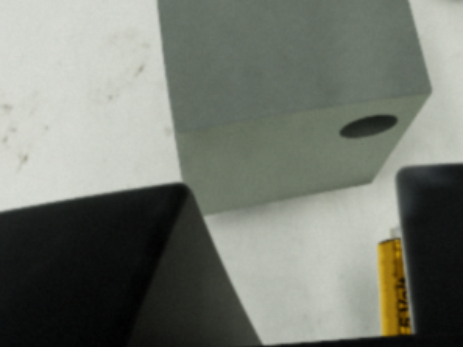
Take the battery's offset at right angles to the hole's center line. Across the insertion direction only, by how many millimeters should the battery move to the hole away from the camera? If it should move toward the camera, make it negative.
-2.4 mm
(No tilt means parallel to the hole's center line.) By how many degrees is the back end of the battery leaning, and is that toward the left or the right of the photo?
10°, toward the left.
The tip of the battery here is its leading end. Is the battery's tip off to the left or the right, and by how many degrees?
The right, 10°
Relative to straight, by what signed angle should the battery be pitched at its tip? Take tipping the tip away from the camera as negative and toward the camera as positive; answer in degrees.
+5°
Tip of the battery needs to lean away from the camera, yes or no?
No
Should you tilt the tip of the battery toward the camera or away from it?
toward
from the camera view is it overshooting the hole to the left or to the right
to the right
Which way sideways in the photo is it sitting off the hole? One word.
right
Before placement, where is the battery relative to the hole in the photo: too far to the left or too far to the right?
It's too far to the right.
